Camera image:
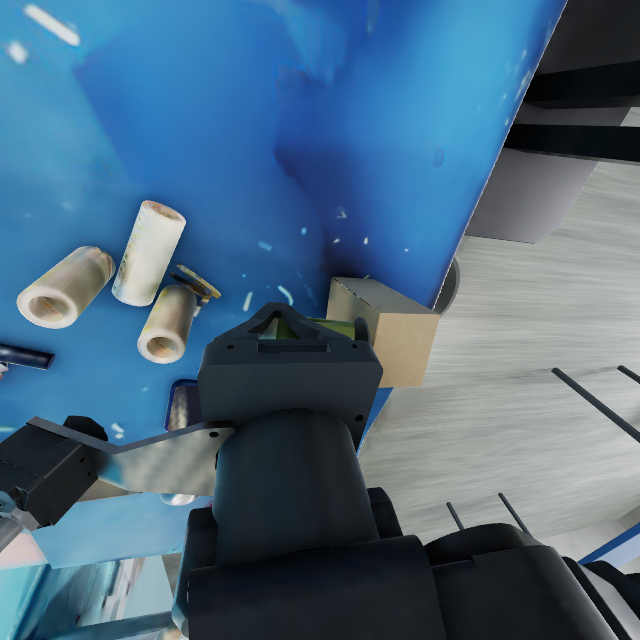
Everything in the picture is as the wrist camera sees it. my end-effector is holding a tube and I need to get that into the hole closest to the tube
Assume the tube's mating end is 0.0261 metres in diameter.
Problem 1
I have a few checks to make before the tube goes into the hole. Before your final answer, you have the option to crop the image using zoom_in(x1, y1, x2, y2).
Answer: zoom_in(230, 270, 410, 450)
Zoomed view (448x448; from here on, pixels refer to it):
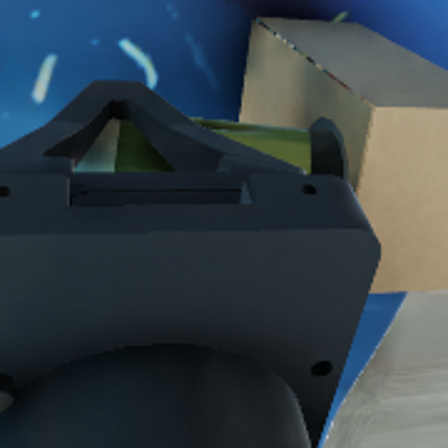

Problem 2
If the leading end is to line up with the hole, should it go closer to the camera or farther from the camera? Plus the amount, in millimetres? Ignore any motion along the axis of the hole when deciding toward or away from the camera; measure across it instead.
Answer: closer, 6.9 mm

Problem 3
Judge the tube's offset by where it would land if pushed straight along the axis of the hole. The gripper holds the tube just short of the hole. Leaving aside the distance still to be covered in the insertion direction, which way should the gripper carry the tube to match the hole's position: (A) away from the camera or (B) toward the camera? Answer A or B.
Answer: B

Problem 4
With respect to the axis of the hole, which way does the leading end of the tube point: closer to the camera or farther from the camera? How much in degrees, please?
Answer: closer, 13°

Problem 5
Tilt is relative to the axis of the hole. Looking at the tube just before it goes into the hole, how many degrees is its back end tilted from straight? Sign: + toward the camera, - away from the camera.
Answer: -13°

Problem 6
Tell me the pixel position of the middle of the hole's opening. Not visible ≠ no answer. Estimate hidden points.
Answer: x=322, y=177

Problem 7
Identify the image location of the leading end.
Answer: x=301, y=175

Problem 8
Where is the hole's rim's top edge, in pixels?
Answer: x=321, y=125

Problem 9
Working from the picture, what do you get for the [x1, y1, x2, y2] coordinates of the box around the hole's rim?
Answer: [302, 126, 344, 228]

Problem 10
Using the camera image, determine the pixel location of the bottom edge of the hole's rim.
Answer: x=322, y=229

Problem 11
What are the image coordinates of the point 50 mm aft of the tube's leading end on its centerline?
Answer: x=119, y=157

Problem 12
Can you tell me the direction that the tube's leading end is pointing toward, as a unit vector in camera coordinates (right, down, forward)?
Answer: [0.99, 0.10, 0.05]

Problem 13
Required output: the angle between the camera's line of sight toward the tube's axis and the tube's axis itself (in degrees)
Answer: 80°

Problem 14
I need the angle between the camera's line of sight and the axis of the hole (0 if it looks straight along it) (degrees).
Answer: 66°

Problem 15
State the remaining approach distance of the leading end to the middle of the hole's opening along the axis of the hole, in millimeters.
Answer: 3.1 mm

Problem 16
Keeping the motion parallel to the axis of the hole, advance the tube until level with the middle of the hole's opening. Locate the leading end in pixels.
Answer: x=312, y=175

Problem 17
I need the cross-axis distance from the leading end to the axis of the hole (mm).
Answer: 6.9 mm
